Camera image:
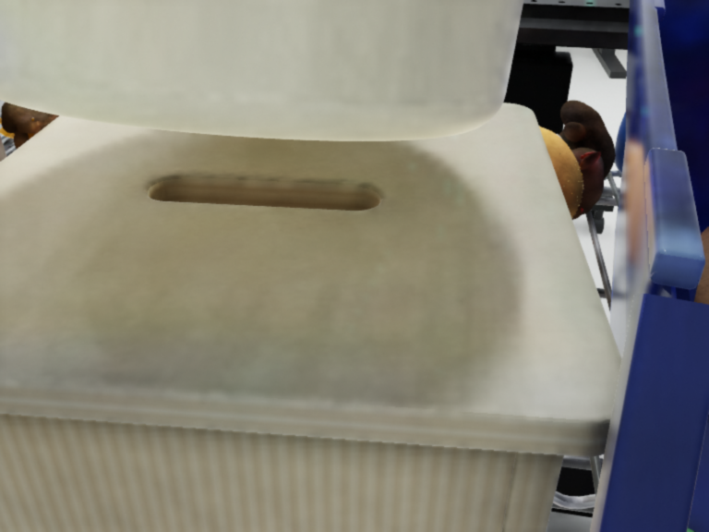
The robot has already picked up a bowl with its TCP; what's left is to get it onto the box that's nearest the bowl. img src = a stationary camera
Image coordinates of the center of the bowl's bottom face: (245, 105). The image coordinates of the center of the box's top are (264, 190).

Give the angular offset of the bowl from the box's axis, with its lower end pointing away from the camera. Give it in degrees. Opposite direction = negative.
-13
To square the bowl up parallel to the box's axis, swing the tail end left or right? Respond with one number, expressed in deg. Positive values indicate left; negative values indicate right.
7
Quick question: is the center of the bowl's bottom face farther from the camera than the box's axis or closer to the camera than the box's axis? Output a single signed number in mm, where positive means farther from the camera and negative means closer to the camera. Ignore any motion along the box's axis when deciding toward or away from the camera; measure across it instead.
1
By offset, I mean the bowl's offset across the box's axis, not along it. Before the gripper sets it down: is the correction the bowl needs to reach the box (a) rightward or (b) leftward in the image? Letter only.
a
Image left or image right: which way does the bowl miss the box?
Image left
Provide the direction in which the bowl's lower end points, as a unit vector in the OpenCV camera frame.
[-0.09, 0.95, 0.31]
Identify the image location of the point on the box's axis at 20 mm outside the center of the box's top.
(259, 114)
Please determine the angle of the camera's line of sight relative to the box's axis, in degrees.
64°
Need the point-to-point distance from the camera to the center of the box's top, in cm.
18.1 cm
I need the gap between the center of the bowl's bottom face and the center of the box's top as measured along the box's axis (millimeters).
22 mm
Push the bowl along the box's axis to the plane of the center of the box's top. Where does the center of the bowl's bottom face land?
(252, 188)
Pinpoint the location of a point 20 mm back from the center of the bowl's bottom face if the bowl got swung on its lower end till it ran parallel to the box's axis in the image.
(238, 18)
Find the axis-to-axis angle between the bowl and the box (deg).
14°
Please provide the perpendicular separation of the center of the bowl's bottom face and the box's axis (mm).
3 mm
